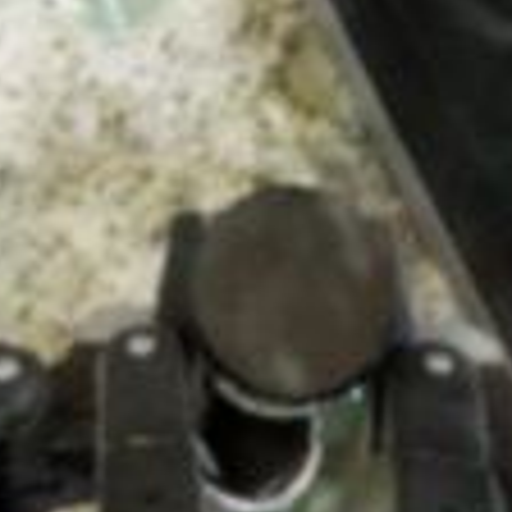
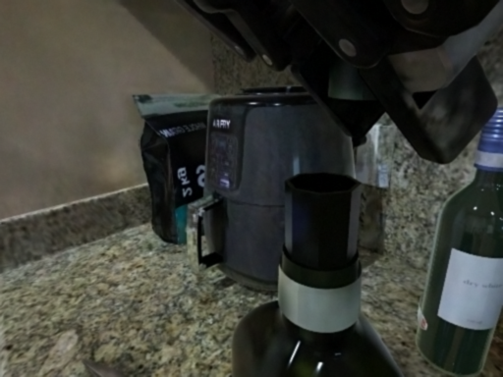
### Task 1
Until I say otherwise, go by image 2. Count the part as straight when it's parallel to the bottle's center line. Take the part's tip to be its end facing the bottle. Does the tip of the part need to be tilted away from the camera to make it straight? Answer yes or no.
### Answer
no
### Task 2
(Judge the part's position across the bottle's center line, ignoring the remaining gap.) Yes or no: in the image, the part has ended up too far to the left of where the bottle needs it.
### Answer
No
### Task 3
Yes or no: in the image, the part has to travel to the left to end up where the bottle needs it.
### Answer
Yes
